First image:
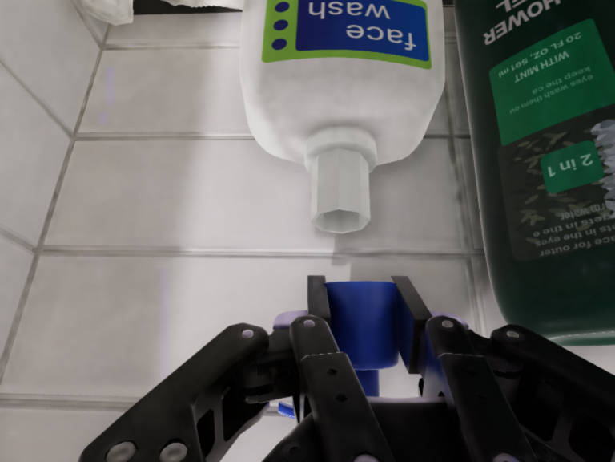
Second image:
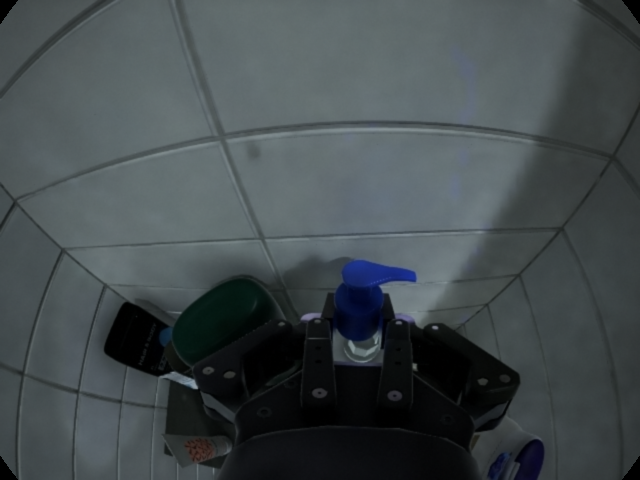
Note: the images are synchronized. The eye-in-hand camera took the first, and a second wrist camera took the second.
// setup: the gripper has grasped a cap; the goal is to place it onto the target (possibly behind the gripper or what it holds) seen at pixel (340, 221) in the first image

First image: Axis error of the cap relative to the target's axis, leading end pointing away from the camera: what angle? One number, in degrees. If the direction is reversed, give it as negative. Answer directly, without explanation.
-13
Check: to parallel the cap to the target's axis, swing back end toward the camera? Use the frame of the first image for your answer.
yes
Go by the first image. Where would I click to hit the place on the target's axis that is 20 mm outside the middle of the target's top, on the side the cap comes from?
(340, 266)
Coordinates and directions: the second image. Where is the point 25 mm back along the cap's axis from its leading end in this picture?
(358, 300)
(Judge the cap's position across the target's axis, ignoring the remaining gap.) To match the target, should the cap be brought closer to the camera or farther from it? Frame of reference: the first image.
Closer
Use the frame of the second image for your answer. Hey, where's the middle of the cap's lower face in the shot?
(357, 322)
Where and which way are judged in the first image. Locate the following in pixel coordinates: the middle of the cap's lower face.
(358, 283)
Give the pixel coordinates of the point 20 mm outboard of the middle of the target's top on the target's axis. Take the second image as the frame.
(367, 327)
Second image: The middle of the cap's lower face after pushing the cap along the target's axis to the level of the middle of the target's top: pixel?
(355, 332)
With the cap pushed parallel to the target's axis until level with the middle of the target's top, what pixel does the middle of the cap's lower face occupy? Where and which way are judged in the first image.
(357, 224)
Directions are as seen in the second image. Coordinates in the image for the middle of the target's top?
(365, 334)
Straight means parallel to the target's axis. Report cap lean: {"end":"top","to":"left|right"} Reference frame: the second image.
{"end":"top","to":"left"}
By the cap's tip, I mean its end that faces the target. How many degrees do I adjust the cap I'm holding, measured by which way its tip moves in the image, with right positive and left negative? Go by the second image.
-5°
